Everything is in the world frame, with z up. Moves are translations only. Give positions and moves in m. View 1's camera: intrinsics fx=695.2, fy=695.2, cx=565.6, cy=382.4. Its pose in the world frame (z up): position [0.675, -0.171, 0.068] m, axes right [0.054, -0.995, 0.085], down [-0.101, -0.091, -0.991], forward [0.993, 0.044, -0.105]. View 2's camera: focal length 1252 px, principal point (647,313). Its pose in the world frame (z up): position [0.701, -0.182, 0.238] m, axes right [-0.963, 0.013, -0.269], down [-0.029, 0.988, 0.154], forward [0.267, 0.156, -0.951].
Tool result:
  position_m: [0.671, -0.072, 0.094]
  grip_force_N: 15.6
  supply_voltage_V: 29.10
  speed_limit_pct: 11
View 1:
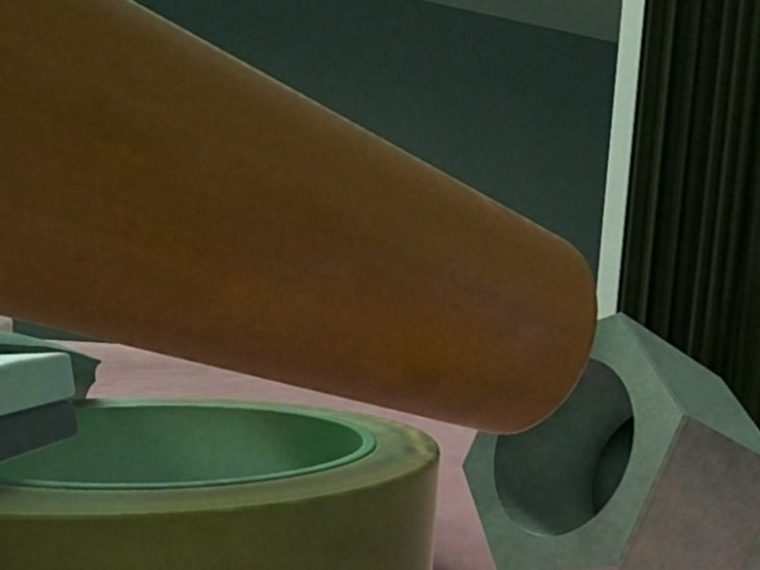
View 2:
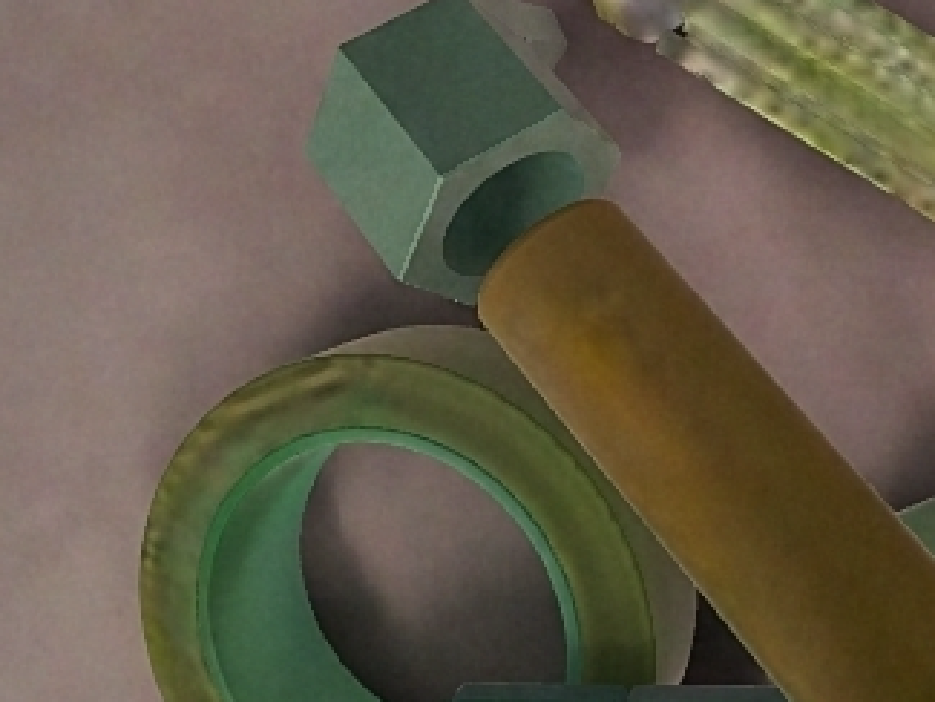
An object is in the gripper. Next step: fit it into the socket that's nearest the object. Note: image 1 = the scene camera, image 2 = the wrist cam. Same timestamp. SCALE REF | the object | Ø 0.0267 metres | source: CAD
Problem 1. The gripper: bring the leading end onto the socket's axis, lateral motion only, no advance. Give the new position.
[0.671, -0.067, 0.083]
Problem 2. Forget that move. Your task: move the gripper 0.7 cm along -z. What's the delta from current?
[0.000, 0.000, -0.007]
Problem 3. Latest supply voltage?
29.10 V
